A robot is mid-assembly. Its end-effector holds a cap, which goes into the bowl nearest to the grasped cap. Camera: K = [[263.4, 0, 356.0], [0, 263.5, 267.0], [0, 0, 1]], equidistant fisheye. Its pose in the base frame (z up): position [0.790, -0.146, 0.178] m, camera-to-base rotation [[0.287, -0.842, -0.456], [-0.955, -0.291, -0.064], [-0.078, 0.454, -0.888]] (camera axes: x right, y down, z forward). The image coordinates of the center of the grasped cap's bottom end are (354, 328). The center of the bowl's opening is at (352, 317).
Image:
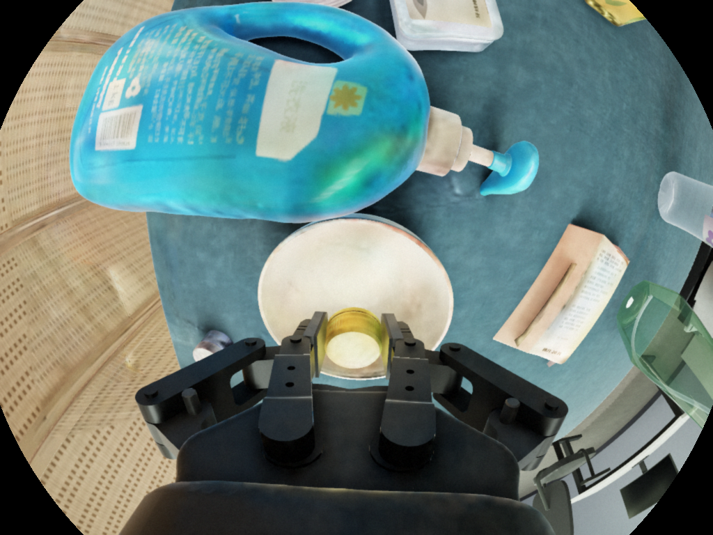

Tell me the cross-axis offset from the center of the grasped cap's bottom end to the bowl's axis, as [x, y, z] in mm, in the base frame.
[7.0, 2.9, 0.0]
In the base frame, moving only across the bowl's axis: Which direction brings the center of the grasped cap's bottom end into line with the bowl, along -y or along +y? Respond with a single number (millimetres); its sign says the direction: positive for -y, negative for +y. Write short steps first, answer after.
Move right ≈ -1.6 mm, along [0.18, -0.98, 0.00]
Move to the far side ≈ -7.4 mm, along [-0.98, -0.18, 0.00]
y: -1.6 × -0.98 + -7.4 × -0.18 = 2.9 mm
=> -2.9
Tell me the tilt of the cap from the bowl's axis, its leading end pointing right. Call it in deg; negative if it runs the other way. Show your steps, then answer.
Leading end at (354, 328)
10 mm back along its center line: (353, 340)
If it were straight, that would be at (352, 340)
The difference has a component of 1.2 px right
At about 1.79 px/mm, that's 1.2 / 1.79 = 0.7 mm
Its tail end leans asin(0.7 / 10) = 4° that way, so its leading end points left
=> -4
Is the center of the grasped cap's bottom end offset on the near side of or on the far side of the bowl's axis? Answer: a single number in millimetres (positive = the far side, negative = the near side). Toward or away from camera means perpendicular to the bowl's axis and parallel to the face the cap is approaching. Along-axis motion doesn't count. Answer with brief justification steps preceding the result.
Leading end at (354, 328), bowl at (352, 317)
Gap along the axis ≈ 1.4 mm
Pushed straight in, it lands at (354, 327)
Its miss has a component of 9.7 px to the far side
Scale that way ≈ 1.32 px/mm
Offset = 9.7 / 1.32 = 7.3 mm
=> +7.3
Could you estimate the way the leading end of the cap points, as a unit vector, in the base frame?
[-0.01, 0.07, -1.00]
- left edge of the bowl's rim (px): (260, 302)
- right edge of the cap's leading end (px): (380, 330)
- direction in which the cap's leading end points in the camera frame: [0.01, -0.46, 0.89]
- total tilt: 4 degrees
